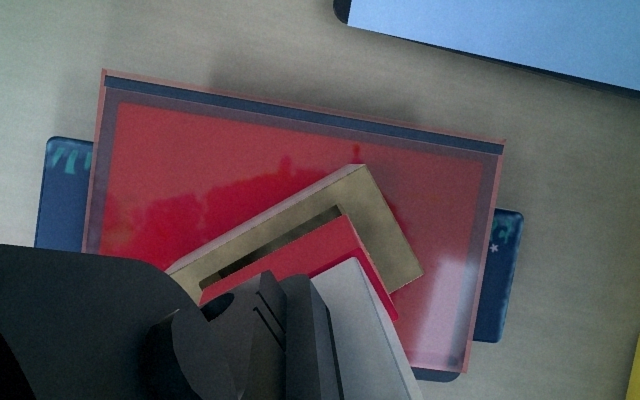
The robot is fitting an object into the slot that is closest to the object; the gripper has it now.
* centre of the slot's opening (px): (288, 276)
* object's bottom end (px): (291, 280)
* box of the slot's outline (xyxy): [197, 202, 377, 349]
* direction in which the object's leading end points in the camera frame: [-0.08, -0.28, 0.96]
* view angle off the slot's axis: 14°
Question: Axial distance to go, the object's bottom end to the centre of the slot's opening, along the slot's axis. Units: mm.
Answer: Can't tell exactly when looking along the axis: roughly 1 to 14 mm. A look from the side would settle it.
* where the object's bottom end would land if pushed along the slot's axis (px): (291, 276)
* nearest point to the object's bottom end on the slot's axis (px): (288, 280)
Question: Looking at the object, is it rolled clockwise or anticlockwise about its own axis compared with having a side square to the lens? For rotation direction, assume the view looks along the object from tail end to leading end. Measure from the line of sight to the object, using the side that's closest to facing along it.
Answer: anticlockwise
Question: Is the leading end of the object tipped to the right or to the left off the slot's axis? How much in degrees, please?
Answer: 1° left
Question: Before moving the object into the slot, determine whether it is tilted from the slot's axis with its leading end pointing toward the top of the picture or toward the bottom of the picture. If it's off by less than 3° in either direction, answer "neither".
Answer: up
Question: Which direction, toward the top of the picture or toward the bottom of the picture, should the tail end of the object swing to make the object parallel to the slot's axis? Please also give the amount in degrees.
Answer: 12° up
